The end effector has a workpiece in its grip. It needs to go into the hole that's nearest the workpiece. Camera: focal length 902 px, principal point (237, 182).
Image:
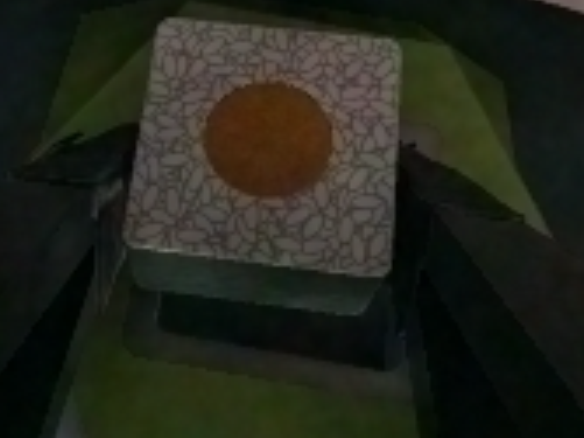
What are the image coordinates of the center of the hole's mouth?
(291, 233)
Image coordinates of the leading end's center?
(260, 192)
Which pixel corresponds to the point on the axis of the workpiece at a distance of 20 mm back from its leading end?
(267, 140)
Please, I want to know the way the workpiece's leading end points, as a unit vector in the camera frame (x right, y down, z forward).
[-0.03, 0.38, 0.92]
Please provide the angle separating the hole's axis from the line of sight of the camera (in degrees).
21°
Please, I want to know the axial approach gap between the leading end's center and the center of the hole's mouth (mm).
8.4 mm
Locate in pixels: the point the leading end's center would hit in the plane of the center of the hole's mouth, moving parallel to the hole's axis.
(255, 211)
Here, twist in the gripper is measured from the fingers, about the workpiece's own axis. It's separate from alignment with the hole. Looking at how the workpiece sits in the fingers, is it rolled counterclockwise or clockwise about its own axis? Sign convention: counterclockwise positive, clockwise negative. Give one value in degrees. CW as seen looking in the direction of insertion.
-1
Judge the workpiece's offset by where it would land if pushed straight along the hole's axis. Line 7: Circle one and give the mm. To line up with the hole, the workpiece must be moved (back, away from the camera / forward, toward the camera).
Forward, toward the camera, 1.6 mm
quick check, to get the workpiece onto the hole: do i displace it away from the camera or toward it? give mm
toward the camera, 1.6 mm
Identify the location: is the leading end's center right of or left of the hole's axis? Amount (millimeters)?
Left, 7.3 mm
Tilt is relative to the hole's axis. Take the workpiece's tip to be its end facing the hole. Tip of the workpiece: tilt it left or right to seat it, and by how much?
Left by 3°
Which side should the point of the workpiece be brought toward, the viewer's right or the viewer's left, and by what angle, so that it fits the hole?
The viewer's left, 3°
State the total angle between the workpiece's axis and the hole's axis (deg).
4°
